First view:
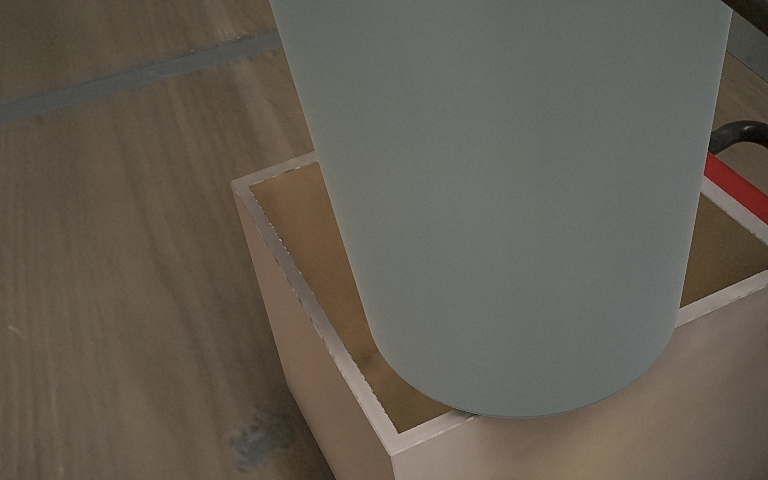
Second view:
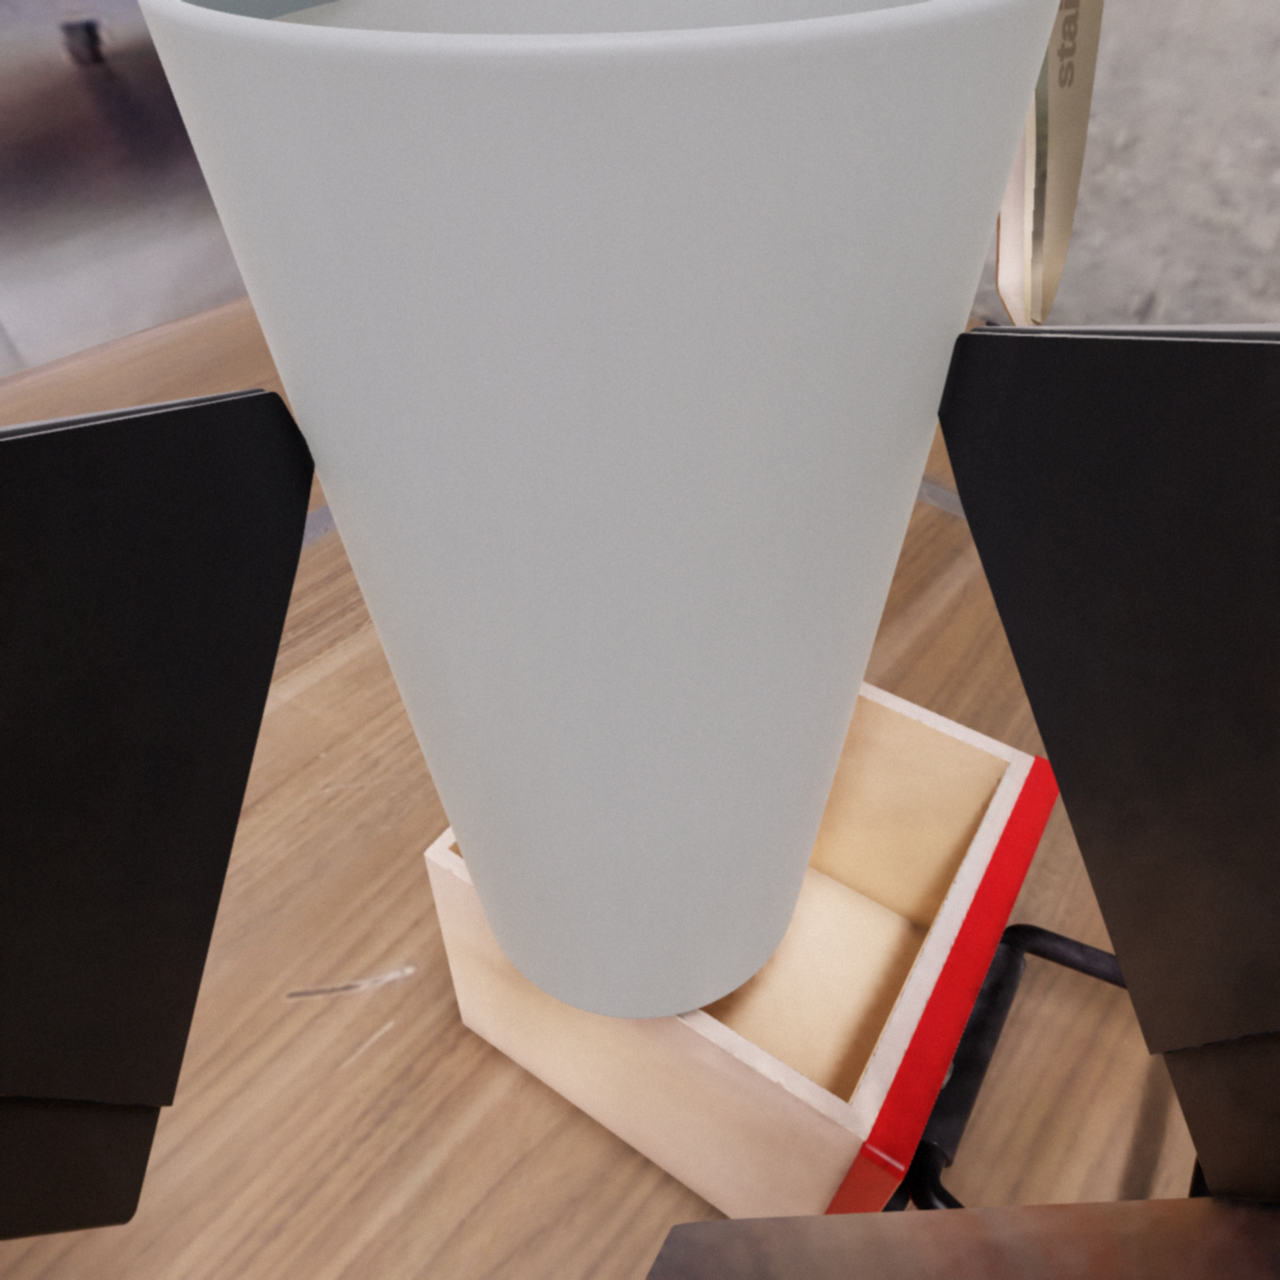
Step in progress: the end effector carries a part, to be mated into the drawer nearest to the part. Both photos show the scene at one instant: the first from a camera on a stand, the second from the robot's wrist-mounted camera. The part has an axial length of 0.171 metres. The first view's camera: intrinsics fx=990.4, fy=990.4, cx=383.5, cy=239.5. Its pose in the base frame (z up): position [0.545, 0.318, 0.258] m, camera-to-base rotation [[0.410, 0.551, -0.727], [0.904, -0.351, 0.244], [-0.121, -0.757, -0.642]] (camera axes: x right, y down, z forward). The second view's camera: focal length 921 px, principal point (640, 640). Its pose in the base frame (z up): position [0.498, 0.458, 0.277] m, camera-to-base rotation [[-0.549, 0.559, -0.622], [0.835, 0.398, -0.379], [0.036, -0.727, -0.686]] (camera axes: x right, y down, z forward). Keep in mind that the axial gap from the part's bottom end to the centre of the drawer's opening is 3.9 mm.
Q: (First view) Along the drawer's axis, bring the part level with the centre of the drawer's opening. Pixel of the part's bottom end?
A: (519, 307)
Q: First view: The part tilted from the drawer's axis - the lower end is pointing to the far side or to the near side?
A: Far side
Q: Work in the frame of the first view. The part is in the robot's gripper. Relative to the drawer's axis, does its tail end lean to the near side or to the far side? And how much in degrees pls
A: Near side, 3°
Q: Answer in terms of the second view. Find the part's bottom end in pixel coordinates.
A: (639, 866)
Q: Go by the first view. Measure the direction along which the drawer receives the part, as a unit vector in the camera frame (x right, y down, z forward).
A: [0.12, 0.76, 0.64]
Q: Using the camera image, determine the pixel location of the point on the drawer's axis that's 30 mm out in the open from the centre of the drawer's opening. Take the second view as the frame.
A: (759, 723)
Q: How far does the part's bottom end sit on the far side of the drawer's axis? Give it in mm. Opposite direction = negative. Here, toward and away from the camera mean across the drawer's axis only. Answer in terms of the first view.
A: -33.2
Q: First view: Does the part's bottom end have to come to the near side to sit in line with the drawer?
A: No
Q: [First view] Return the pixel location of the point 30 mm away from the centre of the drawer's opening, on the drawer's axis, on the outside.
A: (485, 126)
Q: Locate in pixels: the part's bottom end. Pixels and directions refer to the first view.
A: (519, 296)
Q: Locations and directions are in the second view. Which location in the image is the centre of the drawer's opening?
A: (744, 803)
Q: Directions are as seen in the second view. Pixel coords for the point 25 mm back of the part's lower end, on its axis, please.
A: (637, 801)
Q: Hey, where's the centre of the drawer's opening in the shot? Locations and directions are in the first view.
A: (491, 220)
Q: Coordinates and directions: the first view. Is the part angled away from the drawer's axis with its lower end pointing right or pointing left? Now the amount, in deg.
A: Right, 1°
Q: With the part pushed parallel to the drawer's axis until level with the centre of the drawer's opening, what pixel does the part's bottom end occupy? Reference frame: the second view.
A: (639, 875)
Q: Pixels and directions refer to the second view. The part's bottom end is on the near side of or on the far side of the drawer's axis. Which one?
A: Near side
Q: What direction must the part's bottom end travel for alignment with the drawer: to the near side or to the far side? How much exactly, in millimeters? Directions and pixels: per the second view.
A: Far side, 24.9 mm
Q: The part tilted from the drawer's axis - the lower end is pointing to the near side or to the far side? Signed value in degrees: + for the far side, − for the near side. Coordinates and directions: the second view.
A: 1
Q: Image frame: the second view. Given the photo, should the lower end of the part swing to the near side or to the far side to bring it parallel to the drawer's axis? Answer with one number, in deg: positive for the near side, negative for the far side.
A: 1
